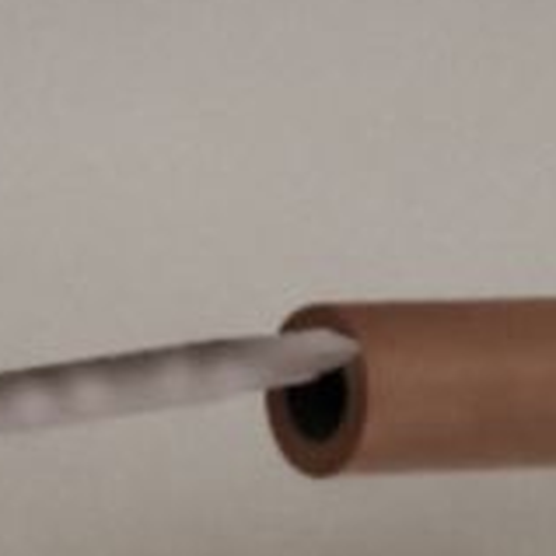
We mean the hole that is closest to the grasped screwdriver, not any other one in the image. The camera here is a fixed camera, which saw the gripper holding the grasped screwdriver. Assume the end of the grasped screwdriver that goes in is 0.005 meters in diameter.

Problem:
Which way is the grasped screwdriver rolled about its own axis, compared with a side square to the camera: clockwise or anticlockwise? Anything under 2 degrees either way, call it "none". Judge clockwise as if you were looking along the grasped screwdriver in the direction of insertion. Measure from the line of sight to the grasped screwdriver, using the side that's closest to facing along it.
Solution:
anticlockwise
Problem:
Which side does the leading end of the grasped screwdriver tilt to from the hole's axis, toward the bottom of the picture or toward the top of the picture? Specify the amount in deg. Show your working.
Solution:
Leading end at (356,348)
30 mm back along its center line: (50,397)
If it were straight, that would be at (49,357)
The difference has a component of 40.6 px toward the bottom of the picture
At about 12.84 px/mm, that's 40.6 / 12.84 = 3.2 mm
Its rear end leans asin(3.2 / 30) = 6° that way, so its leading end points toward the top of the picture
=> up, 6 degrees
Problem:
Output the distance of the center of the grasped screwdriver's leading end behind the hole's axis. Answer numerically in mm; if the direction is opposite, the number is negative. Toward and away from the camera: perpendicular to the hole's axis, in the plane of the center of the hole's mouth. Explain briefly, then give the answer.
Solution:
Leading end at (356,348), hole at (316,391)
Gap along the axis ≈ 2.0 mm
Pushed straight in, it lands at (376,347)
Its miss has a component of 62.1 px toward the viewer
Scale that way ≈ 7.5 px/mm
Offset = 62.1 / 7.5 = 8.3 mm
=> -8.3
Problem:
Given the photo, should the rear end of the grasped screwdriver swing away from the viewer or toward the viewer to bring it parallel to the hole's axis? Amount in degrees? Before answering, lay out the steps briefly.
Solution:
If it were straight, the grasped screwdriver would be seen about 53° from end-on
It's seen about 54° from end-on
Its rear end leans 54 - 53 = 1° away from the viewer, so its leading end points toward the viewer
=> toward, 1 degree
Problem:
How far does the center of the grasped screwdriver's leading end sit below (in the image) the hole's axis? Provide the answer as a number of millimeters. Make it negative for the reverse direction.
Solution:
-3.3
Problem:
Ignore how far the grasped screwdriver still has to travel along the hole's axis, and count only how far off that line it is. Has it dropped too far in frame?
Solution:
No
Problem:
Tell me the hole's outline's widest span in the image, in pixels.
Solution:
99 px
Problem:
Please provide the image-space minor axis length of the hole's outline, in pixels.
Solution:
59 px
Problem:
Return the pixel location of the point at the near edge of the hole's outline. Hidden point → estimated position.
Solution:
(346,390)
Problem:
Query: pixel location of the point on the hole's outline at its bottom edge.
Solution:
(317,441)
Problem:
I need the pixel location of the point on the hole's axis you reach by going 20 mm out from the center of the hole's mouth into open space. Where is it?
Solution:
(114,397)
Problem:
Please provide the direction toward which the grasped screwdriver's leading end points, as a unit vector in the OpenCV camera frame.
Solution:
[0.81, -0.14, 0.57]
